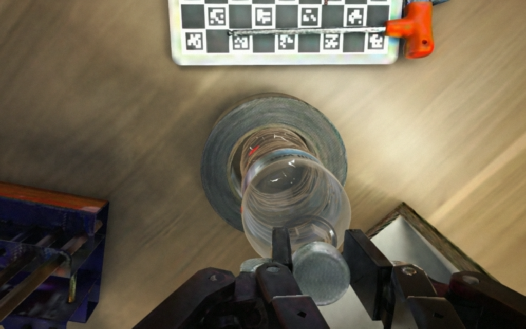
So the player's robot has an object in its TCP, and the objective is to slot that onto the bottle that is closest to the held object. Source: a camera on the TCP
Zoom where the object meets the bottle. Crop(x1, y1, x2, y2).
crop(270, 210, 380, 320)
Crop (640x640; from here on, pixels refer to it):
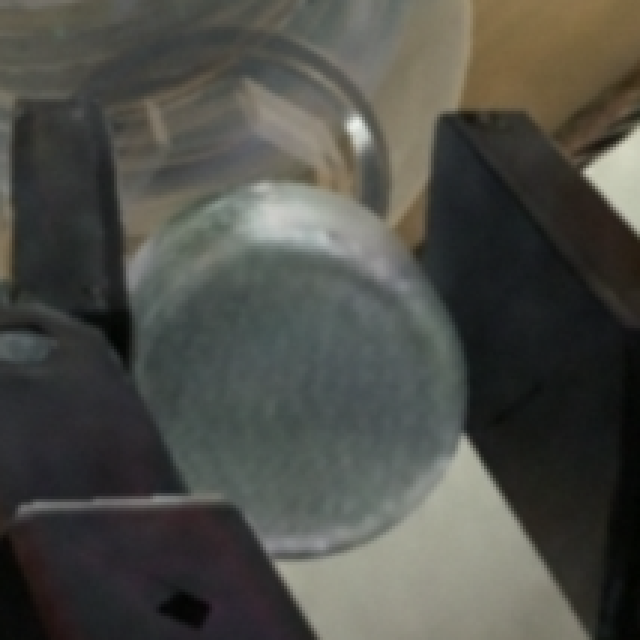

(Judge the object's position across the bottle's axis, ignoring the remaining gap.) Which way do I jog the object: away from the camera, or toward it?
toward

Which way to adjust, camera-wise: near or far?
Near.

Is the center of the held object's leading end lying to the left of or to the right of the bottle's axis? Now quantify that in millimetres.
0.3 mm right
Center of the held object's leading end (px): (270, 339)
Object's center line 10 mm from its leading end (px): (297, 408)
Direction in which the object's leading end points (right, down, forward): [-0.05, -0.22, 0.97]
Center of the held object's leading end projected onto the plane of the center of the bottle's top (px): (258, 305)
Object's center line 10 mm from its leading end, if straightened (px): (296, 412)
